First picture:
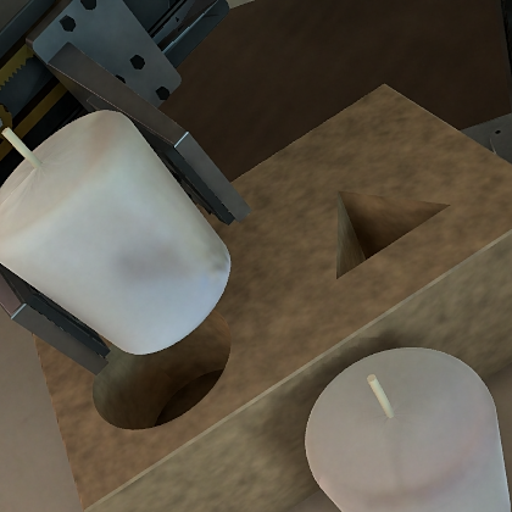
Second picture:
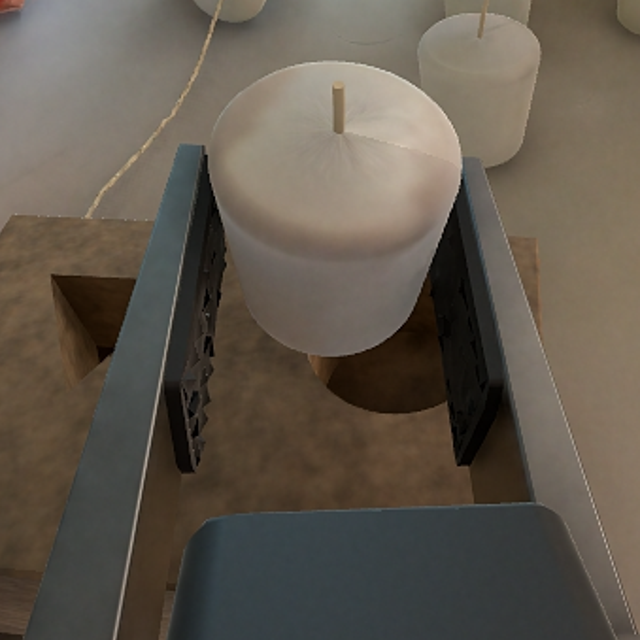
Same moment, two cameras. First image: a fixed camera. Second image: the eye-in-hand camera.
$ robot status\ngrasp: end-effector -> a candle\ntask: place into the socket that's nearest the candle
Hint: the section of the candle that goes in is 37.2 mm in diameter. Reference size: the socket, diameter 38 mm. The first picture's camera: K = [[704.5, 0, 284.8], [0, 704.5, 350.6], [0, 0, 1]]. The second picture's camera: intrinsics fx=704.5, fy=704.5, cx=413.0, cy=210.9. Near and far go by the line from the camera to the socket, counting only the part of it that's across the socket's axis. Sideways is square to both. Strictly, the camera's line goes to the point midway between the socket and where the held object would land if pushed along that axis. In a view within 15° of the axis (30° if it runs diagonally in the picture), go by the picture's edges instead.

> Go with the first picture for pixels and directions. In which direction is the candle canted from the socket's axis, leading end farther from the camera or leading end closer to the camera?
closer
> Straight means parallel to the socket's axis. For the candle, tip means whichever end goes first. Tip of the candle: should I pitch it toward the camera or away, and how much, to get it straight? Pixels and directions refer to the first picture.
Away, 7°
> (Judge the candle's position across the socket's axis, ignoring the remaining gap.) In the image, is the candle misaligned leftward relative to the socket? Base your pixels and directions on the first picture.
No
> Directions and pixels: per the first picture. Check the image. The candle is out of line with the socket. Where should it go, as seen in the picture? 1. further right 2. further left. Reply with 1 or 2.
2
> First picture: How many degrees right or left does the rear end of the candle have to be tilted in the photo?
8° right.
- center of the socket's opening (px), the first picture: (160, 362)
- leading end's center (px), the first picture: (174, 297)
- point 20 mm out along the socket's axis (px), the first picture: (117, 310)
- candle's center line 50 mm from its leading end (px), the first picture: (5, 133)
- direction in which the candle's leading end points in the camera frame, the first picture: [0.52, 0.56, 0.64]
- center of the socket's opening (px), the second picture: (398, 328)
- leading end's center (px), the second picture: (331, 279)
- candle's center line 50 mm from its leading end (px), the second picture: (340, 88)
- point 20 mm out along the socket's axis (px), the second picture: (393, 267)
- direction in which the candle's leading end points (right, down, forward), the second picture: [-0.12, 0.60, 0.79]
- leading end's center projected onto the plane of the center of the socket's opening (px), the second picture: (340, 323)
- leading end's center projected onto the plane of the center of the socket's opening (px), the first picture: (202, 336)
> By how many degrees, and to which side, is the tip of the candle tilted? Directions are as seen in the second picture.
7° to the left
